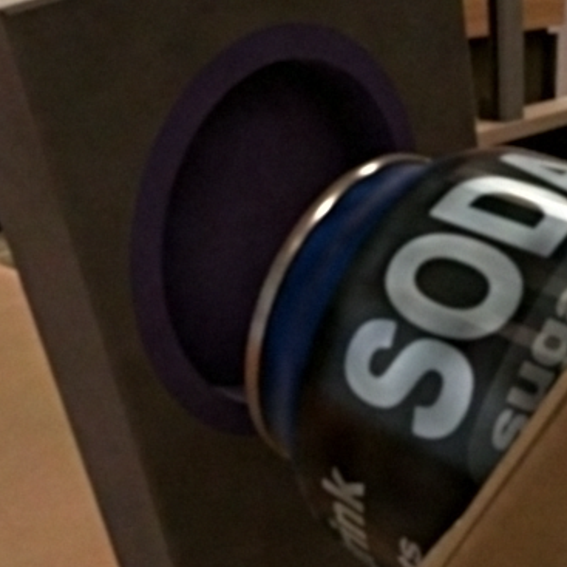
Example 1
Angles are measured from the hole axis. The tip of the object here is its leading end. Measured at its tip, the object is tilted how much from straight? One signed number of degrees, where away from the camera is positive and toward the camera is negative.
-3°
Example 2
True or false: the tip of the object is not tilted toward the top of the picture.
False
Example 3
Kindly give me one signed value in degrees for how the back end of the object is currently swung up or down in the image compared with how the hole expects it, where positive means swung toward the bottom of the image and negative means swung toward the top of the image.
+9°
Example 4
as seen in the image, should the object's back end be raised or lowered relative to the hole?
it should be raised.
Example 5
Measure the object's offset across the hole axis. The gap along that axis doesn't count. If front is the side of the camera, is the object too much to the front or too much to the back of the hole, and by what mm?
Too much to the back, 6.7 mm.
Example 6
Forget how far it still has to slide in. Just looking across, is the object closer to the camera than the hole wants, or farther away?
farther away
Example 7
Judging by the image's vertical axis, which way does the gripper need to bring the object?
Up
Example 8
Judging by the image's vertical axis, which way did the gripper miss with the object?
Down
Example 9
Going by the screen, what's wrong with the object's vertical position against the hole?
It's low
